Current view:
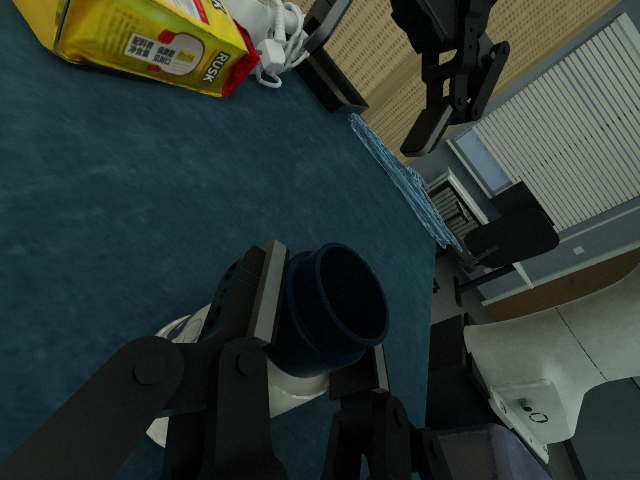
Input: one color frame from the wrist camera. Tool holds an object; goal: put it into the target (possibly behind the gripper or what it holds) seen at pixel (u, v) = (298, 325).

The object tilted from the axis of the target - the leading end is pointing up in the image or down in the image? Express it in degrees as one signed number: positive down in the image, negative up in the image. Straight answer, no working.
-1
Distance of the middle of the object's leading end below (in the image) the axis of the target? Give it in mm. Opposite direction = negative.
-2.3
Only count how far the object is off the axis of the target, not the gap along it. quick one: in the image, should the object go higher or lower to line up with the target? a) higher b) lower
b
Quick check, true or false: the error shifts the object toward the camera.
True
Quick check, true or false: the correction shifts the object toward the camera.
False
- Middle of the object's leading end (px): (295, 320)
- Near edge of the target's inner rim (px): (250, 352)
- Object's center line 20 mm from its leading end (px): (332, 301)
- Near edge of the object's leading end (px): (255, 342)
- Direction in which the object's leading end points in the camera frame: [-0.68, 0.49, 0.54]
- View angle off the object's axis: 45 degrees
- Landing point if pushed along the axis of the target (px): (287, 325)
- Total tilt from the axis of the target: 1 degree
